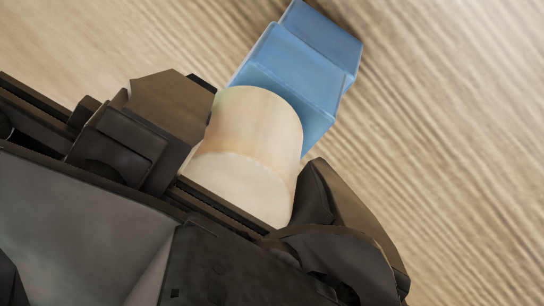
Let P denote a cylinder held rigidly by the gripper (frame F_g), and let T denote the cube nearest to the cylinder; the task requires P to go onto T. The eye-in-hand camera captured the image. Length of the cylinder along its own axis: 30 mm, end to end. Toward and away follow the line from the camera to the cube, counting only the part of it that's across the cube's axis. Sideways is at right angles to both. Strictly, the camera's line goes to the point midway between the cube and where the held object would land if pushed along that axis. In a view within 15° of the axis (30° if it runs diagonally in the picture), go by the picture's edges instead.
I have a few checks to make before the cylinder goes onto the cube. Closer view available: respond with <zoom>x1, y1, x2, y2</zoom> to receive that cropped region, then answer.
<zoom>140, 10, 420, 290</zoom>
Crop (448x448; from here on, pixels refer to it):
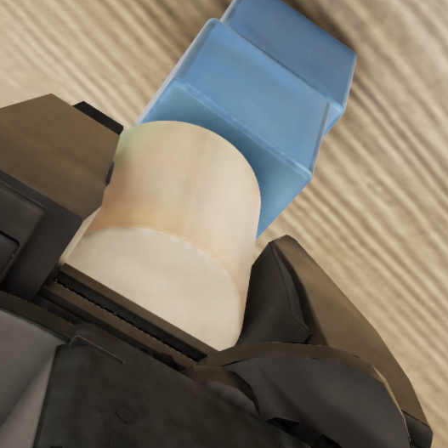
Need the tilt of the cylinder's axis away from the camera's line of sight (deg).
34
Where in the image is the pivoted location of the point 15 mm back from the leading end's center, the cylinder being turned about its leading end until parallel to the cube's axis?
(150, 245)
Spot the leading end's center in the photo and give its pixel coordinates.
(174, 195)
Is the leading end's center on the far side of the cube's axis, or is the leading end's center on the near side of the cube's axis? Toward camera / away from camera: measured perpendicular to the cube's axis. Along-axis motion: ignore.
Near side
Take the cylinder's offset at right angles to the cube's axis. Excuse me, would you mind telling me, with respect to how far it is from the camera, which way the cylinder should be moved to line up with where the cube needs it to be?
Farther from the camera
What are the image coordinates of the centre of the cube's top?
(200, 183)
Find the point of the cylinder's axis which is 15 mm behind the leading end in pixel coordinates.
(159, 248)
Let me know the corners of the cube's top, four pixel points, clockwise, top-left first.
(174, 75), (316, 178), (222, 278), (91, 188)
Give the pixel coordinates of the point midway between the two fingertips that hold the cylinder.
(155, 240)
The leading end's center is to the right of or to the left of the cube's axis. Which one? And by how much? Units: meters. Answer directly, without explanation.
0.0030 m left
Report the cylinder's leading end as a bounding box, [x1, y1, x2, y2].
[90, 119, 260, 264]
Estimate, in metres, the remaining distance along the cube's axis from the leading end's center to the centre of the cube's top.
0.0091 m
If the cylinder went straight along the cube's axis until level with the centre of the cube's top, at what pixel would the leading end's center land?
(187, 168)
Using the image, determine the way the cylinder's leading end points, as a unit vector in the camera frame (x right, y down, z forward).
[0.13, -0.57, 0.81]
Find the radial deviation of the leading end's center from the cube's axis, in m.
0.0034
